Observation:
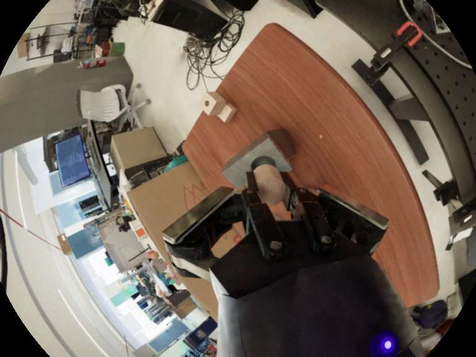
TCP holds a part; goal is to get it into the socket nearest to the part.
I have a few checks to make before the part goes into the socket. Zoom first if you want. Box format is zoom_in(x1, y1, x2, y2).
zoom_in(220, 130, 320, 230)
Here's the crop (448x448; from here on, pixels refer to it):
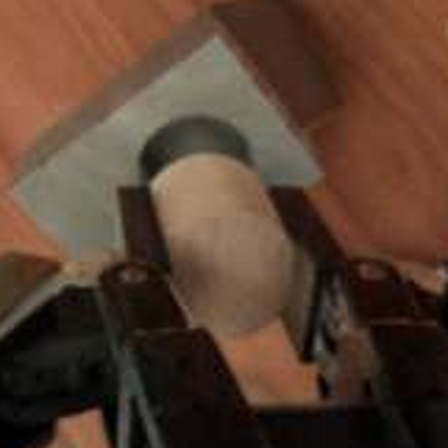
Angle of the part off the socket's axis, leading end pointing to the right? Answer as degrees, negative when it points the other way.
-5
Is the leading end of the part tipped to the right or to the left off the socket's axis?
left
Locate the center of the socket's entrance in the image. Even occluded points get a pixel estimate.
[196, 170]
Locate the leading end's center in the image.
[204, 212]
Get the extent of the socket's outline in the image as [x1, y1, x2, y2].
[137, 115, 255, 223]
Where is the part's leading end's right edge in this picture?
[266, 200]
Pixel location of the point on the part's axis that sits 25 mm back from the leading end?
[223, 266]
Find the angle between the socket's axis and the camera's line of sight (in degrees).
23 deg
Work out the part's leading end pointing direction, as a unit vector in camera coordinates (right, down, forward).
[-0.02, -0.42, 0.91]
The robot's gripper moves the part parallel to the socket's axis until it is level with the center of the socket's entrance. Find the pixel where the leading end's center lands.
[197, 171]
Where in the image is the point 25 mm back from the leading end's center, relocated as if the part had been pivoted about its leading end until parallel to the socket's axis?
[212, 268]
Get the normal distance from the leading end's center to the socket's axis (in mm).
0.4 mm
